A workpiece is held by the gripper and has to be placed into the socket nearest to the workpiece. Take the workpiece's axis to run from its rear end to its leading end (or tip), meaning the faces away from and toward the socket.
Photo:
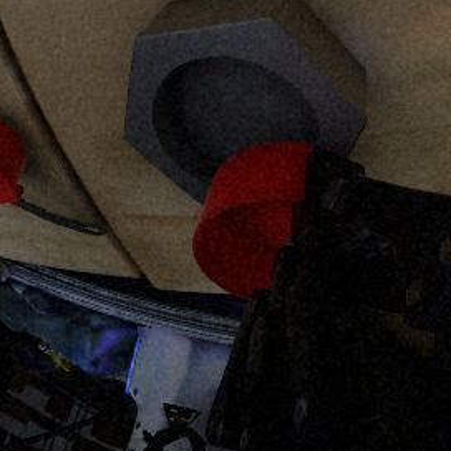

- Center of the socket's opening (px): (233,133)
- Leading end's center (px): (290,199)
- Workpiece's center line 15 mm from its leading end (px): (289,224)
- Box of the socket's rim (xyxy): [152, 57, 320, 194]
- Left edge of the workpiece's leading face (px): (213,182)
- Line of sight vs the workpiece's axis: 46°
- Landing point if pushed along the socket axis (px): (291,193)
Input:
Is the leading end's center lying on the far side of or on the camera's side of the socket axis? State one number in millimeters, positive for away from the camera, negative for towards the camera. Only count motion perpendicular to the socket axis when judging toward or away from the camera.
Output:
25.6
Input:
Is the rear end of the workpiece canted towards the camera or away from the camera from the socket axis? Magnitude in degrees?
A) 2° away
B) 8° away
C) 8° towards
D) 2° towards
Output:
D
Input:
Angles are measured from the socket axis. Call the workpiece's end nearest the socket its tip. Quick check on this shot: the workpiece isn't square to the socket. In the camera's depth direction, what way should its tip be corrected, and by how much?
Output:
Toward the camera, 2°
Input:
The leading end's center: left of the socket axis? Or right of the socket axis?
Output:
Right
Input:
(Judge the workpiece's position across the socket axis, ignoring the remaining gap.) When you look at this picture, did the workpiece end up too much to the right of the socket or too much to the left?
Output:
right
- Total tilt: 5°
